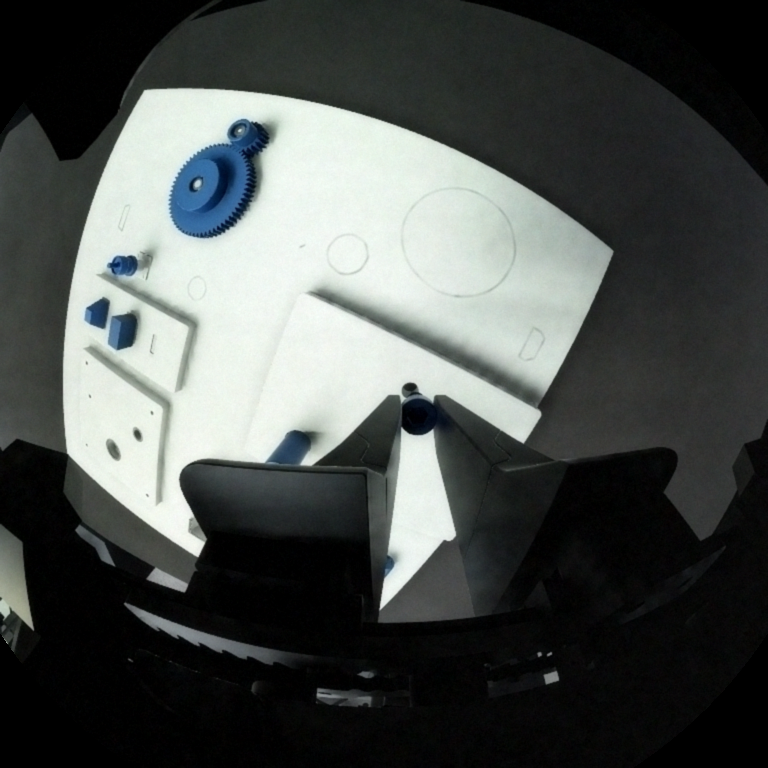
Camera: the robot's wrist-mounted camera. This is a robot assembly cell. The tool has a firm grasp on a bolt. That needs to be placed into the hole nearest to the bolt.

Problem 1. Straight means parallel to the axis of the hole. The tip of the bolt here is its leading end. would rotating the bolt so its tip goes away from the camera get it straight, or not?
no
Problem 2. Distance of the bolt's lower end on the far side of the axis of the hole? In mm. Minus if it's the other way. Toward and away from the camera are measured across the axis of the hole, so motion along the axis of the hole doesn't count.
-6
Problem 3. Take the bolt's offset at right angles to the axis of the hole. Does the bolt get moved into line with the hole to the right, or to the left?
left
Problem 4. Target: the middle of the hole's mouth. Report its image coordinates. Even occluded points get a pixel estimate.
(410, 390)
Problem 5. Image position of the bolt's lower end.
(415, 401)
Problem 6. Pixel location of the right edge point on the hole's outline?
(418, 390)
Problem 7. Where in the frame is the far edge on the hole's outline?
(410, 399)
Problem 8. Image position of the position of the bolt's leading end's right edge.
(425, 400)
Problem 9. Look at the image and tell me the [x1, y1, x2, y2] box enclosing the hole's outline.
[401, 382, 418, 398]
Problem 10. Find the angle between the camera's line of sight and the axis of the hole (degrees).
17°
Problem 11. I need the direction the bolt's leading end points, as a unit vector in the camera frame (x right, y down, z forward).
[0.07, -0.13, 0.99]
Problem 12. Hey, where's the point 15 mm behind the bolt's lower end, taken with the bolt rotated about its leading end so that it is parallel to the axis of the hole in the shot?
(416, 414)
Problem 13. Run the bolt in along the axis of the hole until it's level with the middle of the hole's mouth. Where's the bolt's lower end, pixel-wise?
(413, 380)
